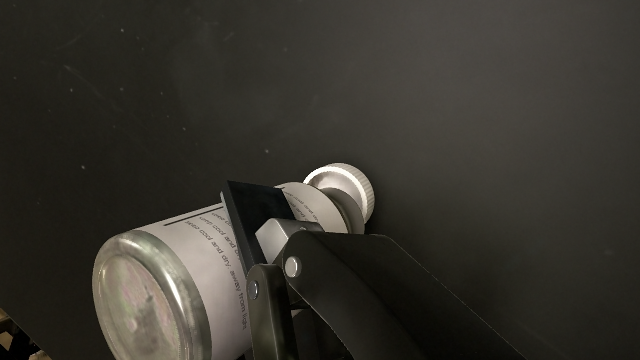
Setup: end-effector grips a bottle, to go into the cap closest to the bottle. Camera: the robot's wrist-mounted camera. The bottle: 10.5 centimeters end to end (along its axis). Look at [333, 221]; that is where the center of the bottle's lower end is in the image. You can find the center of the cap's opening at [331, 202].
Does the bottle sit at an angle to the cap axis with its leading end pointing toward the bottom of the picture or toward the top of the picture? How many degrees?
1° up
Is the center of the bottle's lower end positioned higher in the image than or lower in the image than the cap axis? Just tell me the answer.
Lower
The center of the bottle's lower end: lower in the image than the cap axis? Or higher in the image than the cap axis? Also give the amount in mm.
5 mm lower
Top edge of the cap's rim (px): [331, 170]
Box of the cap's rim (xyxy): [302, 171, 362, 234]
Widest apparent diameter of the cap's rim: 65 px
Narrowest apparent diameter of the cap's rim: 57 px
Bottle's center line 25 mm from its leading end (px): [303, 236]
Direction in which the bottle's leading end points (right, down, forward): [0.56, -0.18, 0.81]
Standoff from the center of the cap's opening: 17 mm
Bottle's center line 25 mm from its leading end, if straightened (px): [311, 237]
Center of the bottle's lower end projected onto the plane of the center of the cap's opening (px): [345, 213]
